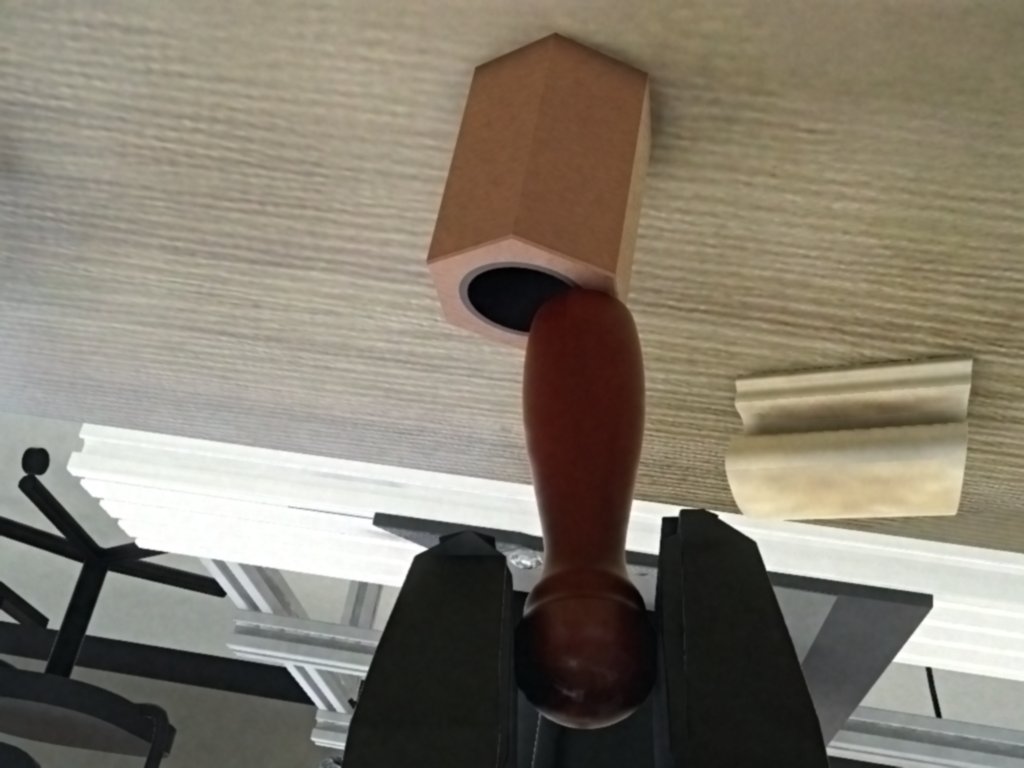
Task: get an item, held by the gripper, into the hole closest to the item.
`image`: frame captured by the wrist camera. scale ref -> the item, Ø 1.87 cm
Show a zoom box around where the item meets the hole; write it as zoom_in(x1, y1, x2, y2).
zoom_in(330, 238, 860, 768)
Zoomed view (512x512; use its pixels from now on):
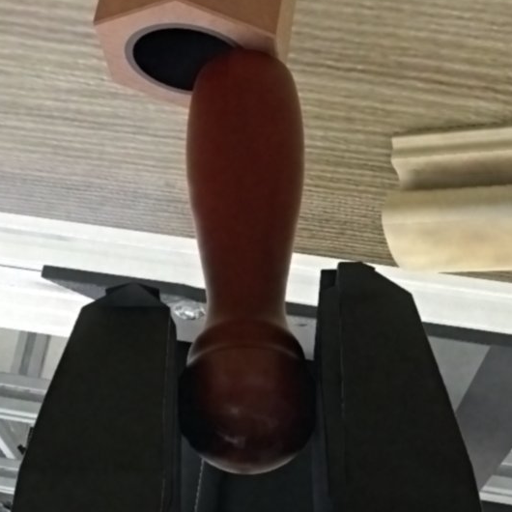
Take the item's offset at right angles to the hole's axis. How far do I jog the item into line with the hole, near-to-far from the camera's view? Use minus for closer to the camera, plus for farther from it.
+1.4 mm
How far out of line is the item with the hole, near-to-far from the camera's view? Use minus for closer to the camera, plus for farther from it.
-1.4 mm
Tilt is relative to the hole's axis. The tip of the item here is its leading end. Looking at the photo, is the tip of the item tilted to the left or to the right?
To the left.
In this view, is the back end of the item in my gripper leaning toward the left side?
No
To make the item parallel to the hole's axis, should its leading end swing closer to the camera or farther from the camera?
Closer
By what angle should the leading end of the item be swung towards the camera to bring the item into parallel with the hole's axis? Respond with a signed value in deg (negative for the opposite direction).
21
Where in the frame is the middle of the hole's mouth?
(189, 61)
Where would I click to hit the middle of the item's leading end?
(244, 86)
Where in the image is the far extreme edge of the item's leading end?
(238, 125)
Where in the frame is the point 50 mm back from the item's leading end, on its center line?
(246, 318)
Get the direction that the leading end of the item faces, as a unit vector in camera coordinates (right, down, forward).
[0.04, -0.66, 0.75]
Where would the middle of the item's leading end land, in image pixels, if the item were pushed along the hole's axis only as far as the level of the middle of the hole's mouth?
(248, 67)
